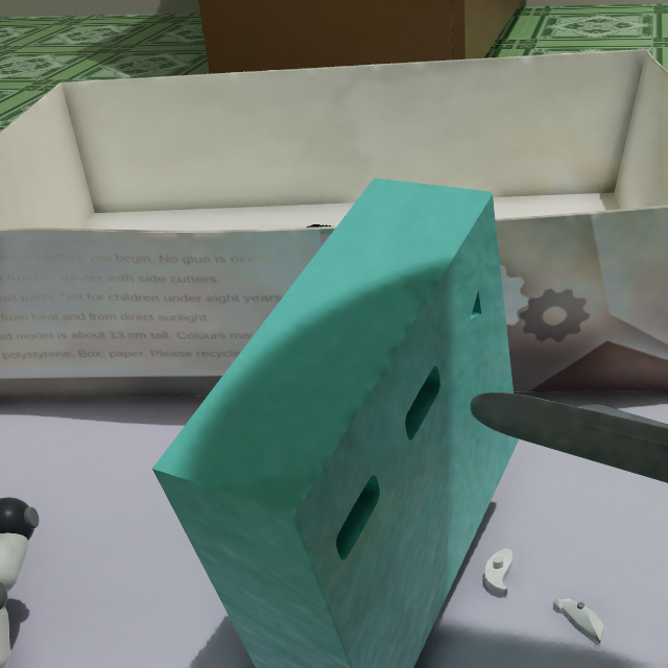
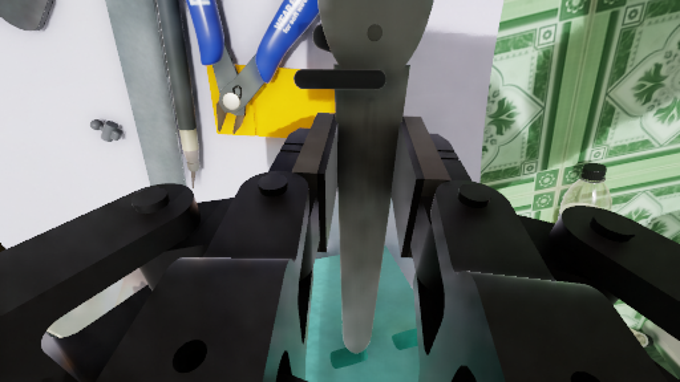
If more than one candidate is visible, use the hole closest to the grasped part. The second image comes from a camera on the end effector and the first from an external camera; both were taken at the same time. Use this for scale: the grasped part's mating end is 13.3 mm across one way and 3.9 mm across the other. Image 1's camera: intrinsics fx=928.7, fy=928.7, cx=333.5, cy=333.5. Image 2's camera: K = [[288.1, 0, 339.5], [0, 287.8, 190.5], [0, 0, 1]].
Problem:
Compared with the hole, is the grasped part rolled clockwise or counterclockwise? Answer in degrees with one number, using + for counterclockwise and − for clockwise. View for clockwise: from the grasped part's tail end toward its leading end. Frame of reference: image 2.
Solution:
-15
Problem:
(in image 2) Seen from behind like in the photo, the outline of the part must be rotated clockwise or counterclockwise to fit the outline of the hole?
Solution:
counterclockwise
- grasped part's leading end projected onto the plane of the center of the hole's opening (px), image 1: (417,390)
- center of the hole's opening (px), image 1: (423,402)
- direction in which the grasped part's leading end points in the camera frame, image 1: [-0.87, -0.21, 0.44]
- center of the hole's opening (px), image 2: (349,355)
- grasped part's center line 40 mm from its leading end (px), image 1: (663,453)
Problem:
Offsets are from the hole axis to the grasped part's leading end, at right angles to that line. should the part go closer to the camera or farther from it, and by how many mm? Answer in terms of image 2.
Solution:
farther from the camera, 4.5 mm
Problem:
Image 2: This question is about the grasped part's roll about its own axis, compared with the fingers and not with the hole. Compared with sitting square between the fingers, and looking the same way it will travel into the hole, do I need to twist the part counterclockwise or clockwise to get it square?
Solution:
clockwise
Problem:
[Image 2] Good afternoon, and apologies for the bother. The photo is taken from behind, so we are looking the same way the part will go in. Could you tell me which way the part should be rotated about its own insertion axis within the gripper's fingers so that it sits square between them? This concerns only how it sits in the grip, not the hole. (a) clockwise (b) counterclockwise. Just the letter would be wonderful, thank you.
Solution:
a
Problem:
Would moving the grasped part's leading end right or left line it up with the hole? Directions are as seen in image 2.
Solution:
left
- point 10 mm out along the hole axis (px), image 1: (464,412)
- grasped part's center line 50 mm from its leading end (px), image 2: (359,268)
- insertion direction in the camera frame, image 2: [0.00, 0.86, 0.52]
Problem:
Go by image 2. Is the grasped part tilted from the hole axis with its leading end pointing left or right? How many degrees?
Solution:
0 degrees
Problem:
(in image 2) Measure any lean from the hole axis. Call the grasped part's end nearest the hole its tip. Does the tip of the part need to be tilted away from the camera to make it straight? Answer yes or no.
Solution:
yes
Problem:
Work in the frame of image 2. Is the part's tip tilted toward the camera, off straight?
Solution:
Yes.
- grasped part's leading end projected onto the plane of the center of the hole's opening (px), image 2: (355,366)
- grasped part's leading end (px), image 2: (356,350)
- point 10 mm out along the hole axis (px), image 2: (349,343)
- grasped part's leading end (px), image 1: (471,403)
